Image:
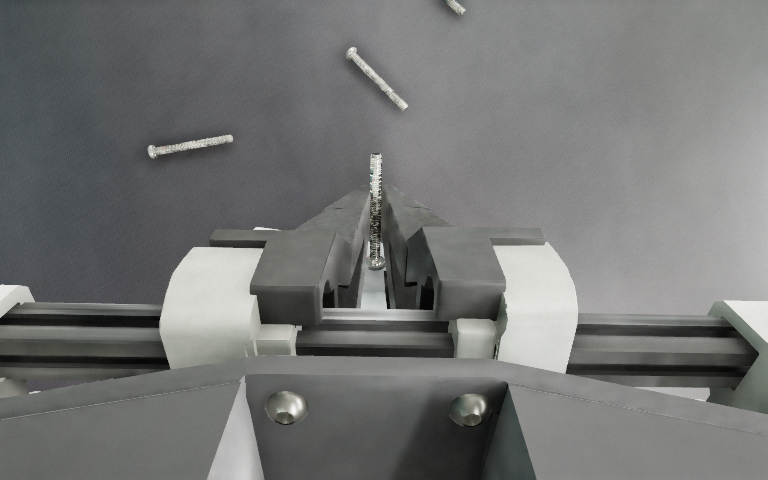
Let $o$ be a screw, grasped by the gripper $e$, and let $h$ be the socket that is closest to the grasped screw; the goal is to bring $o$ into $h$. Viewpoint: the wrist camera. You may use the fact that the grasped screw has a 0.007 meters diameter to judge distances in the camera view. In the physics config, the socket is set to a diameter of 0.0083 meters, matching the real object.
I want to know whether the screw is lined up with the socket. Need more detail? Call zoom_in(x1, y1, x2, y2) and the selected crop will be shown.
zoom_in(330, 180, 460, 310)
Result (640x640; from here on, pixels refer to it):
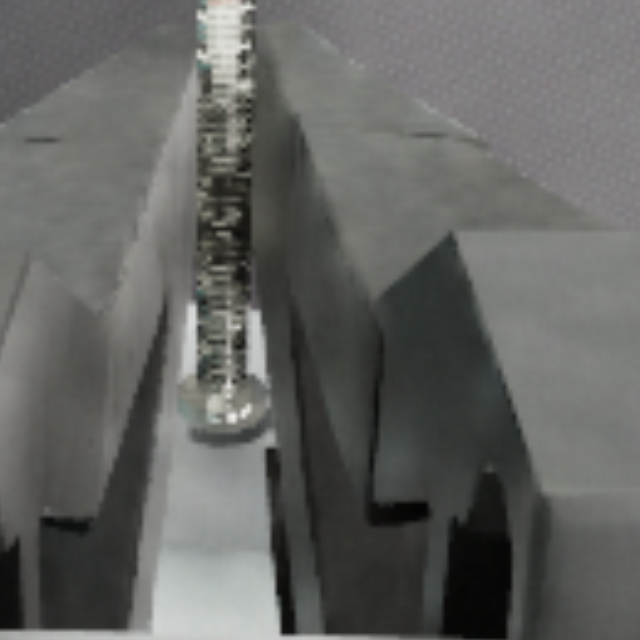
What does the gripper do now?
Shift the screw 4.0 mm away from the viewer. Then push it straight in.
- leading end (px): (221, 419)
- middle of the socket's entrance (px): (220, 418)
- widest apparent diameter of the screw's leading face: 91 px
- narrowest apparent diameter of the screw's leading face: 46 px
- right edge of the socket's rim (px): (274, 418)
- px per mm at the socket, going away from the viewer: 6.7
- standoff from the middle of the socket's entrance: 2.3 mm
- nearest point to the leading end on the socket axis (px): (220, 392)
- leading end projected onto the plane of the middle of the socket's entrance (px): (221, 445)
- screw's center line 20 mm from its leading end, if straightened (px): (223, 181)
